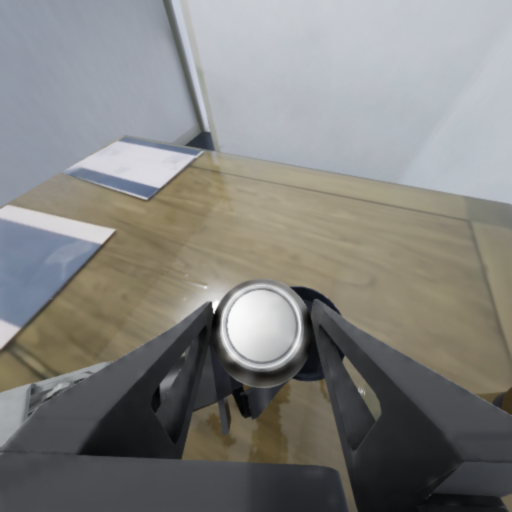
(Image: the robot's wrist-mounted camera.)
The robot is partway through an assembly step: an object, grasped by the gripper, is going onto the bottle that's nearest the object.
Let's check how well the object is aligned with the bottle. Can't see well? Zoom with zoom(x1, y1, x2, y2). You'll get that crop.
zoom(160, 202, 470, 512)
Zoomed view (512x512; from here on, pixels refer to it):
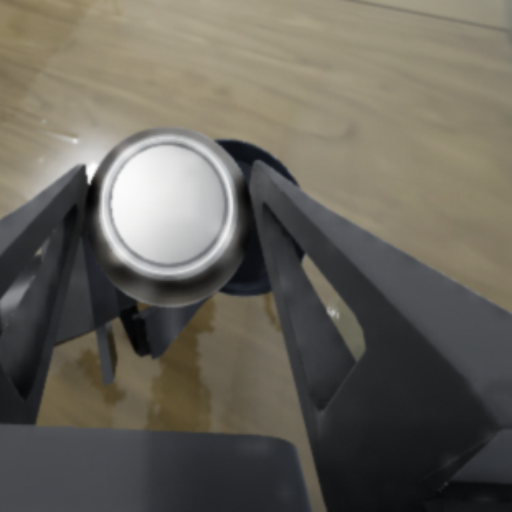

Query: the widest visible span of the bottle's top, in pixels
166

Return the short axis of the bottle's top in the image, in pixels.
143

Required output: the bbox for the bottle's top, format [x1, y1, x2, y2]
[159, 138, 310, 296]

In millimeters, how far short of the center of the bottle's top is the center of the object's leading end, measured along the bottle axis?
Hard to tell when looking along the axis: about 0 to 7 mm. A look from the side would settle it.

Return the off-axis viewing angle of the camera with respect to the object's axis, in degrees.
12

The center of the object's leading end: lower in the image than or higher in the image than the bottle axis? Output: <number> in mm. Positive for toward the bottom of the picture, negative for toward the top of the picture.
0.0

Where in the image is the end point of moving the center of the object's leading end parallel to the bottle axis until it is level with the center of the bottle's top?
(168, 207)

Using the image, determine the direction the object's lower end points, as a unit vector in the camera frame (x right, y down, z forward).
[0.04, 0.56, 0.83]

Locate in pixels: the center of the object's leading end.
(167, 205)

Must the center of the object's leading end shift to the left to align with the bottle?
No

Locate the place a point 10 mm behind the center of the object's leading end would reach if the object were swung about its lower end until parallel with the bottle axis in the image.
(166, 199)

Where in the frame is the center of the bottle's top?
(232, 206)
